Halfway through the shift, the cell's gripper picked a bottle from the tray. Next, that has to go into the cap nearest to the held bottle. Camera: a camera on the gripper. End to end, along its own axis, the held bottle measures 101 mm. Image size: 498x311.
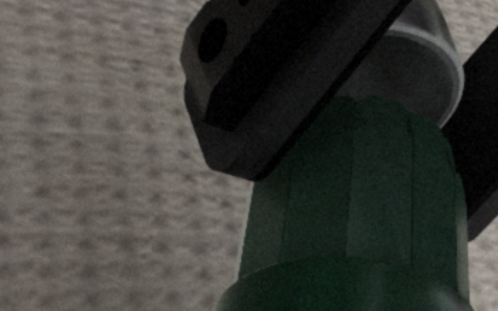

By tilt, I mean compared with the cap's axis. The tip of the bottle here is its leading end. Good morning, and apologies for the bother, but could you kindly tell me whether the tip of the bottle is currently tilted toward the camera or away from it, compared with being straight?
Away

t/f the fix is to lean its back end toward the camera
false

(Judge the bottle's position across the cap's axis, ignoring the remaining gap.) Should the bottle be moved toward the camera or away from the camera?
toward the camera

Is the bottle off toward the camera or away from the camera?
away from the camera

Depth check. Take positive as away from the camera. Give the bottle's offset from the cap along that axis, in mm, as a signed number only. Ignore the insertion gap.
+3.3

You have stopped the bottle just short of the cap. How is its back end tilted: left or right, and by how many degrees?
Left, 14°

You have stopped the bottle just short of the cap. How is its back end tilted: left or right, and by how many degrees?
Left, 14°
